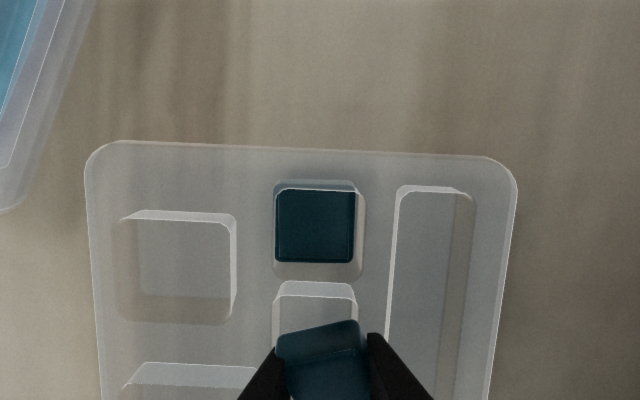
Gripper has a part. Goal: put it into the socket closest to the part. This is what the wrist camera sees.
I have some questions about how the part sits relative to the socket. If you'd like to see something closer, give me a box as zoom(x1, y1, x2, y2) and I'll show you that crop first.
zoom(270, 190, 480, 400)
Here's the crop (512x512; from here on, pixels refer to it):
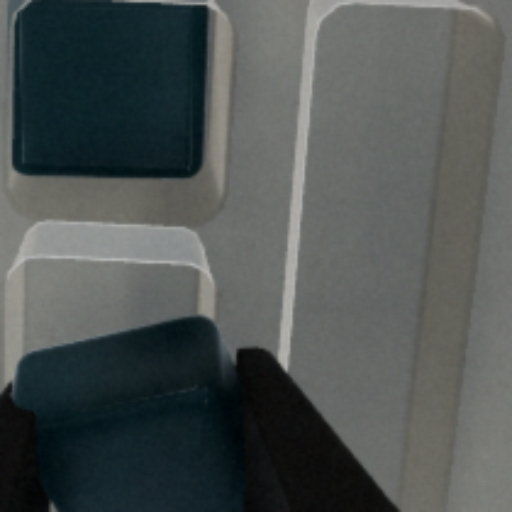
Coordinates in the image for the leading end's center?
(144, 392)
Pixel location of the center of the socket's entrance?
(107, 363)
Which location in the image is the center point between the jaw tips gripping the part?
(140, 408)
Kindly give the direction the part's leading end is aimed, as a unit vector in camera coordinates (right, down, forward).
[0.03, -0.53, 0.85]
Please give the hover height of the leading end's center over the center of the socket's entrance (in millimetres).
6.3 mm
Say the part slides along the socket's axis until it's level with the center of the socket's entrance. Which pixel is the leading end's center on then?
(144, 358)
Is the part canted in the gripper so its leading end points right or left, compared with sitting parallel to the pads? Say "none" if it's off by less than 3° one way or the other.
none
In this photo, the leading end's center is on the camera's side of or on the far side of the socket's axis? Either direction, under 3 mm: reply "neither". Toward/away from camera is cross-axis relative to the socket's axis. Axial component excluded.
neither
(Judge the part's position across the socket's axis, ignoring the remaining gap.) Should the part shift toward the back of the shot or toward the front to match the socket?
Toward the back
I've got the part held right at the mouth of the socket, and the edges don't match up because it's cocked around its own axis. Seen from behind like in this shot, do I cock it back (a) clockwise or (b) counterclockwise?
a
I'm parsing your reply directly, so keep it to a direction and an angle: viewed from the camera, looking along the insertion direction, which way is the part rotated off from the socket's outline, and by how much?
counterclockwise 21.5°
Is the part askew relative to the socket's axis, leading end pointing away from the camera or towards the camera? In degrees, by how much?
Towards, 18.7°
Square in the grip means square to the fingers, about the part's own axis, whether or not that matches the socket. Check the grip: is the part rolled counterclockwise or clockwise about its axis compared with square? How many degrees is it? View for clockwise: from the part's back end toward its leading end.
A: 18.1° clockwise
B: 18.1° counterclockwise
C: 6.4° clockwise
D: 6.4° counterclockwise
B
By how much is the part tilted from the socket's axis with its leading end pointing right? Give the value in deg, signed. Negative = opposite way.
0.3
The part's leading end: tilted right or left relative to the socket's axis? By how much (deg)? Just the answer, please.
Right, 0.3°
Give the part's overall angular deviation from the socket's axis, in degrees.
18.7°
